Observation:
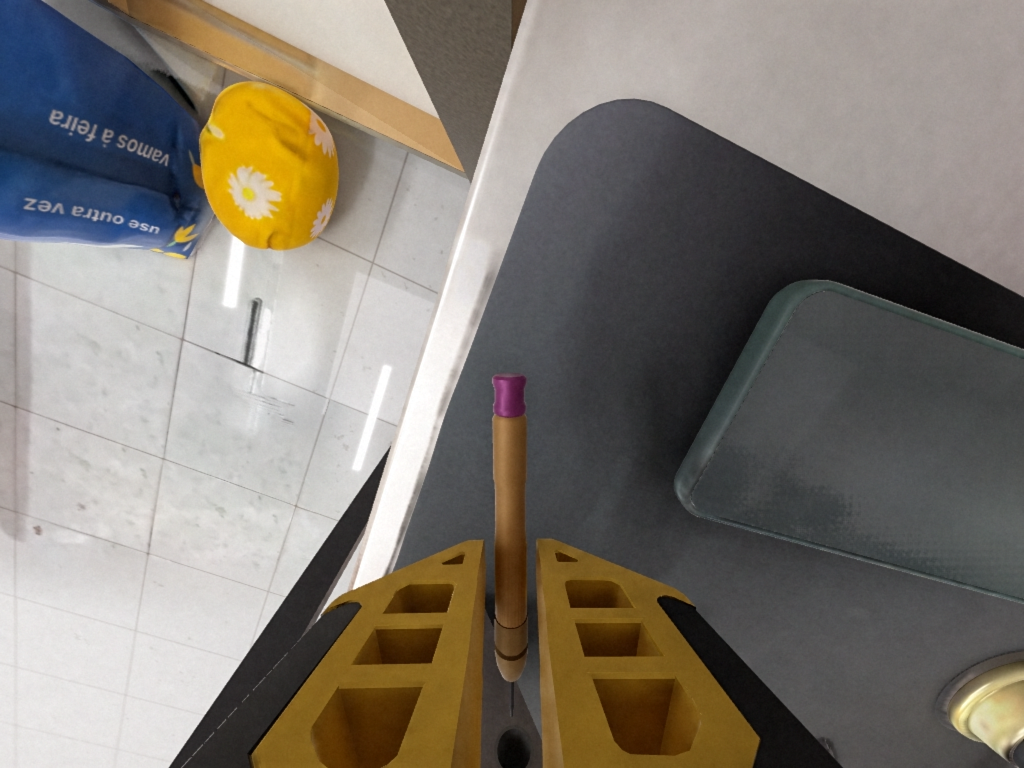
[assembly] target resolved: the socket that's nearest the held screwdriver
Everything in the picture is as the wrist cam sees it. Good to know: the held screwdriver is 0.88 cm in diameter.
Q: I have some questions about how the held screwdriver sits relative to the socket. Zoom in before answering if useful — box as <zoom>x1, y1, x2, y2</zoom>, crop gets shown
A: <zoom>440, 588, 620, 768</zoom>
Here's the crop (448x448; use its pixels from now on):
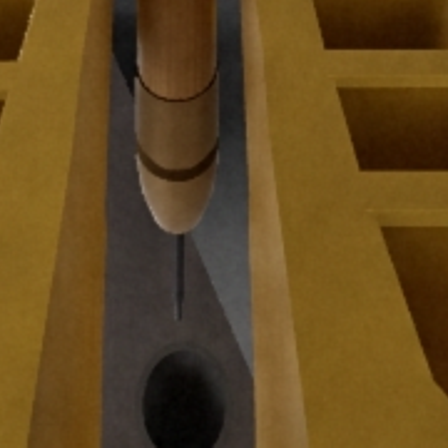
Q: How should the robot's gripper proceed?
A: Swing the held screwdriver's back end 8° to the near side, pivoting on its leading end. Shift the held screwdriver 0.6 mm to the near side. Then push it straight in.
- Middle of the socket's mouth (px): (184, 403)
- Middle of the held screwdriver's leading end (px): (178, 318)
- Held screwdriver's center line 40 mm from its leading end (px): (176, 7)
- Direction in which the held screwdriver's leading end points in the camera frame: [0.01, 0.98, 0.18]
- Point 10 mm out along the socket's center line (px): (183, 350)
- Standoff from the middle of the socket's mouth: 14.6 mm
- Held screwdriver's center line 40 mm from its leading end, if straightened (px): (174, 56)
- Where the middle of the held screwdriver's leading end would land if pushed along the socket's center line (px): (179, 397)
